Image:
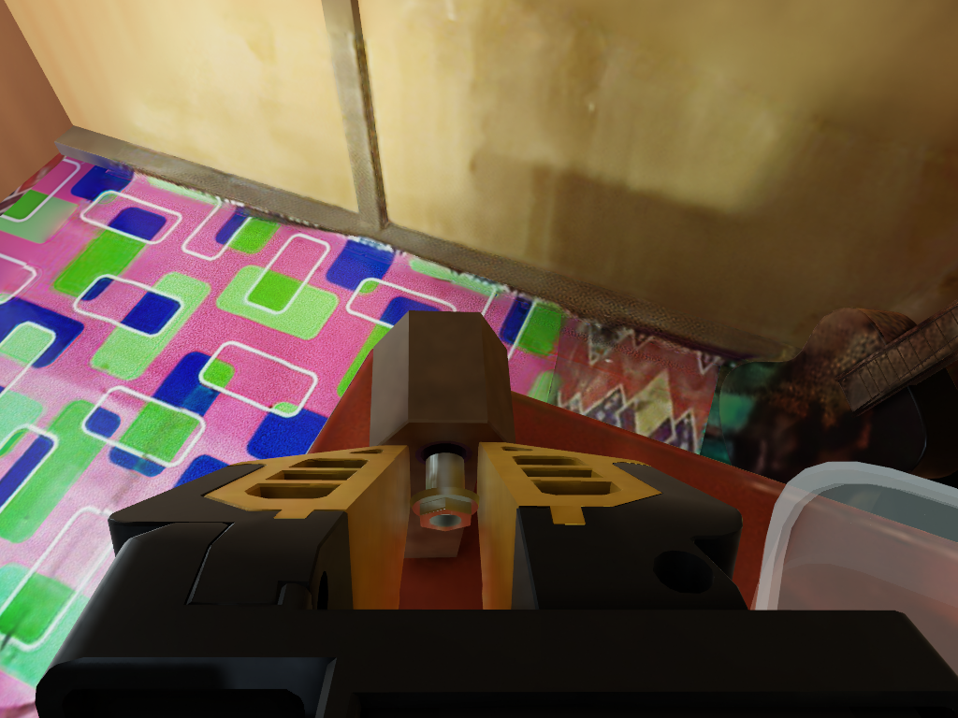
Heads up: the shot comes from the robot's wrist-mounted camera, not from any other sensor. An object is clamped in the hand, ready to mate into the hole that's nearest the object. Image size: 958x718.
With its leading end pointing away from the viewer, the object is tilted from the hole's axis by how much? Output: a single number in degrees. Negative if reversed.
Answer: 0
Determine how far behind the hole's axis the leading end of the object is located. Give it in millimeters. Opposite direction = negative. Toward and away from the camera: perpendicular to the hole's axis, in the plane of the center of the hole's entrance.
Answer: -2.7
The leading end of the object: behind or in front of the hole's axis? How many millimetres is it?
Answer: in front, 2.7 mm
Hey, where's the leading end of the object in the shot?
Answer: (444, 461)
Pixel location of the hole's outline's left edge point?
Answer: (420, 455)
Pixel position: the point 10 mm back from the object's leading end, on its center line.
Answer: (445, 506)
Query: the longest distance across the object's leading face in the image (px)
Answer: 38 px
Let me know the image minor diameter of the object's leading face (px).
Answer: 17 px
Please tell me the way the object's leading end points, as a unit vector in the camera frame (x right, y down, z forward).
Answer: [-0.04, -0.82, 0.57]
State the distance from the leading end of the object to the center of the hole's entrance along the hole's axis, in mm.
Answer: 3.0 mm
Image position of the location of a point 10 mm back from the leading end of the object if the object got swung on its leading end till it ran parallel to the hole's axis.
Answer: (446, 506)
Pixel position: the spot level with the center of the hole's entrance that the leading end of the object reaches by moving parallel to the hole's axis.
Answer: (444, 448)
